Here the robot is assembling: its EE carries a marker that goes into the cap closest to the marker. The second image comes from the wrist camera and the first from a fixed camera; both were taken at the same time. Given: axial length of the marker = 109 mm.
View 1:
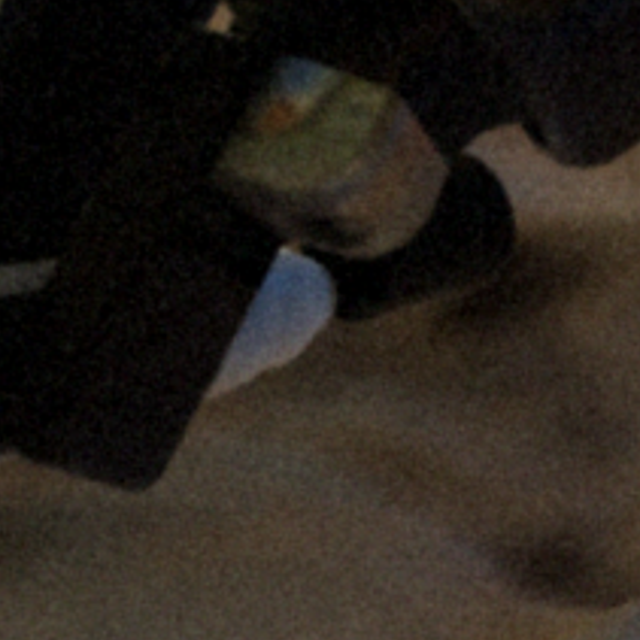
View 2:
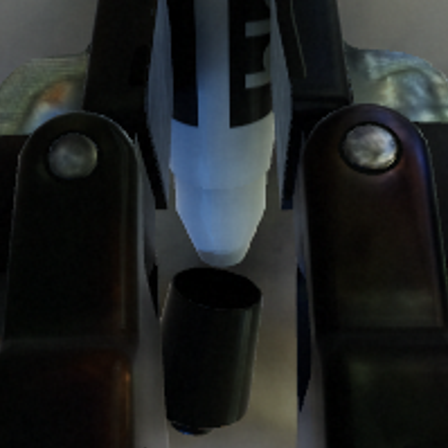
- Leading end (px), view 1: (308,293)
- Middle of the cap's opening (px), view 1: (343,262)
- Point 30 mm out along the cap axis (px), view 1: (146,331)
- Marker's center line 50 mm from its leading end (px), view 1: (6,360)
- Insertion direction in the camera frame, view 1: [0.83, -0.25, 0.49]
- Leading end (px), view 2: (222,251)
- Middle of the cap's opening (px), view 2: (217,288)
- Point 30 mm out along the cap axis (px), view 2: (250,117)
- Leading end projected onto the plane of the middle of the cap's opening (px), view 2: (216,280)
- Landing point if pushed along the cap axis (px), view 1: (340,281)
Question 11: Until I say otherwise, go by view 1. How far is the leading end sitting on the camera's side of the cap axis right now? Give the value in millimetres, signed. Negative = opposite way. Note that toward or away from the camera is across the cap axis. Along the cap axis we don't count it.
-1.6
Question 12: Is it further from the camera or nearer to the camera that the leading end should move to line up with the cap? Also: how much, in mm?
Nearer, 1.6 mm
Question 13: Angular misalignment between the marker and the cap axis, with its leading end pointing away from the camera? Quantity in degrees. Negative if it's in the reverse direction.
+17.6
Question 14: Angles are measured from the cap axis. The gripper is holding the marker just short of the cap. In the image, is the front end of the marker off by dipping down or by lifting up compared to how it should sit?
down
